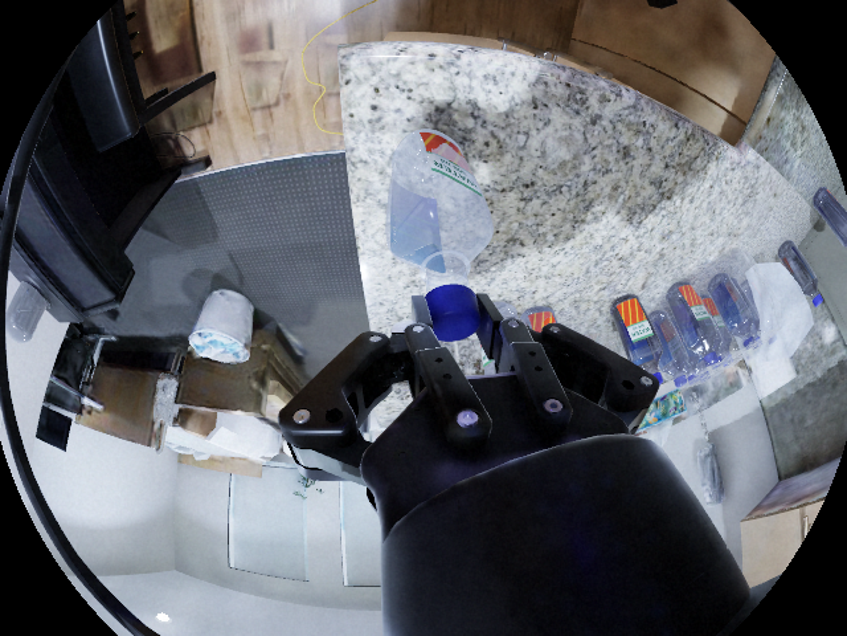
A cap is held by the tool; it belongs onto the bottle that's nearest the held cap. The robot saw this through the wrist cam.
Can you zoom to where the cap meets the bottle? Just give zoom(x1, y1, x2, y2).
zoom(380, 210, 520, 350)
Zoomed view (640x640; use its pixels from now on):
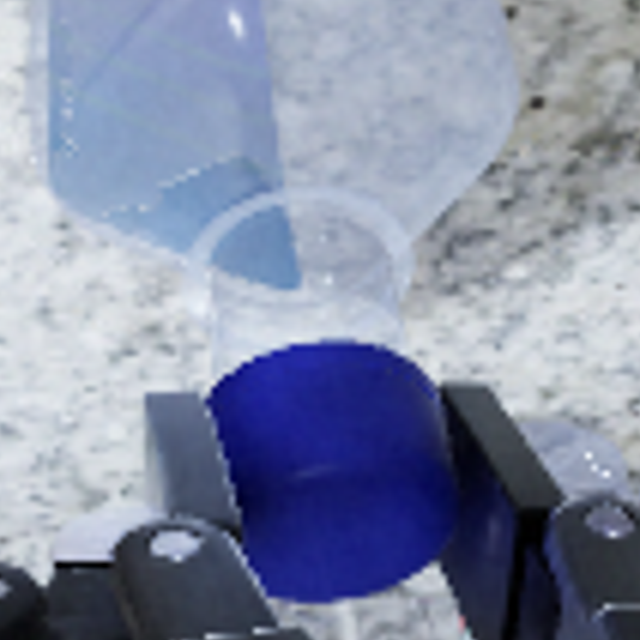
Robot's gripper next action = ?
Tilt the cap's tail end 4° away from the camera, pivoting on its leading end. Move the cap 2 mm towards the camera. Then guide it straight on.
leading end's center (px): (316, 422)
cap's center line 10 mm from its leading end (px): (327, 486)
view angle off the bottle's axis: 52°
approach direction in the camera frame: [-0.07, -0.83, 0.55]
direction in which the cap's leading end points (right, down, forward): [-0.08, -0.79, 0.60]
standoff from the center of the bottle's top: 8 mm
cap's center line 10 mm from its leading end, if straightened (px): (326, 489)
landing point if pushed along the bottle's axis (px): (308, 370)
